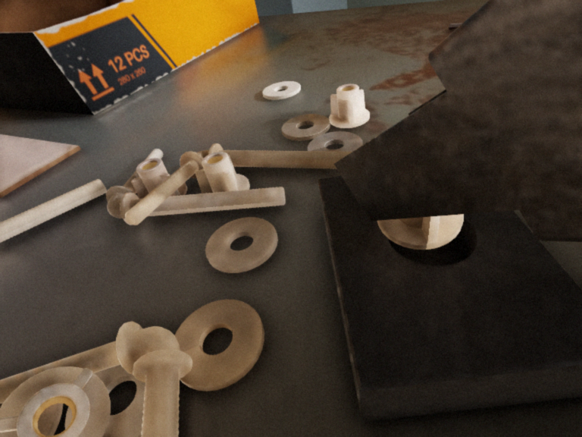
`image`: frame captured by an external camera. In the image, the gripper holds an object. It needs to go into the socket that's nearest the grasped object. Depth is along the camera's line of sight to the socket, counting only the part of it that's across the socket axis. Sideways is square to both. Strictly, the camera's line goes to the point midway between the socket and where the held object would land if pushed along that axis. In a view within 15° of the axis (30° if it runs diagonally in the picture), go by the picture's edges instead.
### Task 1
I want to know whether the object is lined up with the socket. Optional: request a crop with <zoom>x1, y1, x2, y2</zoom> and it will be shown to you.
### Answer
<zoom>340, 140, 520, 320</zoom>
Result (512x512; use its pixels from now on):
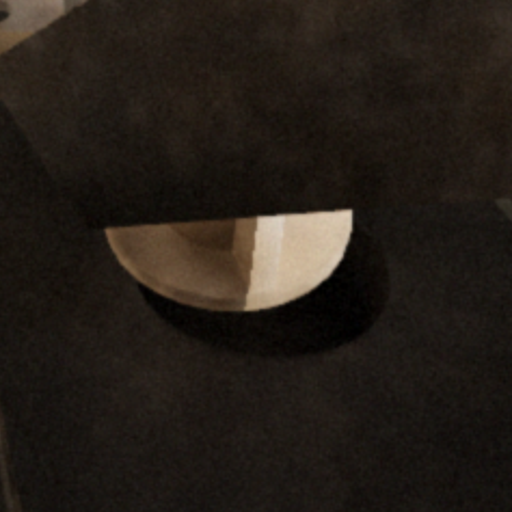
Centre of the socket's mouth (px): (256, 266)
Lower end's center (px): (222, 217)
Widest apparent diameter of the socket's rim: 258 px
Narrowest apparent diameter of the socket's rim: 164 px
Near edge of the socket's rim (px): (248, 355)
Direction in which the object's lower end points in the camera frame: [0.21, 0.63, 0.75]
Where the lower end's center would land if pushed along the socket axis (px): (219, 246)
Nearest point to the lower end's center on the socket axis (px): (260, 237)
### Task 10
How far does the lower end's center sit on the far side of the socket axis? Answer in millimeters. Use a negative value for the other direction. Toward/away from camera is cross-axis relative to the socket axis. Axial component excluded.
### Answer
2.3
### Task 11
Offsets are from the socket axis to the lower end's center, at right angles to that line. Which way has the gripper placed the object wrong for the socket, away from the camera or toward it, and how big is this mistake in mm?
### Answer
Away from the camera, 2.3 mm.
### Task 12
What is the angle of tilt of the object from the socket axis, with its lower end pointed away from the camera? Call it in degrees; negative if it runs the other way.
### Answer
9.3
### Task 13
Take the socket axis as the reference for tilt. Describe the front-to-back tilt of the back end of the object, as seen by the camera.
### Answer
Leaning toward the camera
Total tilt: 9.3°
